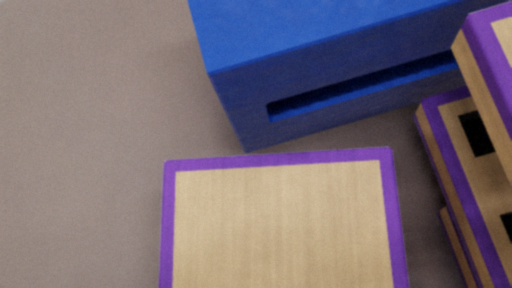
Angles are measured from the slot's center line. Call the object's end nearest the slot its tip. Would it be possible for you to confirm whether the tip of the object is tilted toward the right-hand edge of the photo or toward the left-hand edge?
It is tilted toward the right-hand edge.
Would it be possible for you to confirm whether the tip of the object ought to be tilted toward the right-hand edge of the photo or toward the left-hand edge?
It ought to be tilted toward the left-hand edge.
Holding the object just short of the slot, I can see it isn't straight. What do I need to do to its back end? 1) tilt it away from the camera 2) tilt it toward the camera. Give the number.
1
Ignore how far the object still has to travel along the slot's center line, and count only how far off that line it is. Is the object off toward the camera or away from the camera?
toward the camera
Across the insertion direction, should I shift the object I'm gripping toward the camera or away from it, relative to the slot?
I should shift it away from the camera.
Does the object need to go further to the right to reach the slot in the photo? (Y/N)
Y
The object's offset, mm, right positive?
-32.9 mm
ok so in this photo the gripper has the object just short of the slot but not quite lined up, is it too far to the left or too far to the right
too far to the left
